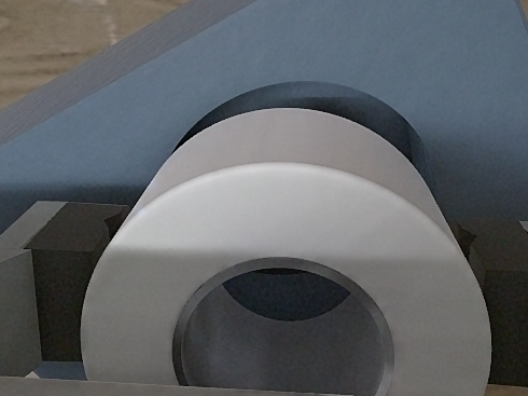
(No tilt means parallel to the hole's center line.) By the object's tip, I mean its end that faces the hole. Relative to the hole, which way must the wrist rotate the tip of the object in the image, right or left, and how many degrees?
Left, 6 degrees
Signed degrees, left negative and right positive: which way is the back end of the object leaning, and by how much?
-6°
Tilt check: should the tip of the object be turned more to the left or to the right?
left
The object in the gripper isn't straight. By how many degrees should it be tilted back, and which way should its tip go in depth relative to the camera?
9°, tip toward the camera
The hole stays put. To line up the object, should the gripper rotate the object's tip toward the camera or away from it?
Rotate the tip 9° toward the camera.
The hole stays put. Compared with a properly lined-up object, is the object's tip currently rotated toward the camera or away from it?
The tip is rotated 9° away from the camera.
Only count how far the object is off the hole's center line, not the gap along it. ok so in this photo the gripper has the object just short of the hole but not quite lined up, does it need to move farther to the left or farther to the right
farther to the right
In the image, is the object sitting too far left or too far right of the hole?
Left
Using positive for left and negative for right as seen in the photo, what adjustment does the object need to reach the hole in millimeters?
-3.4 mm
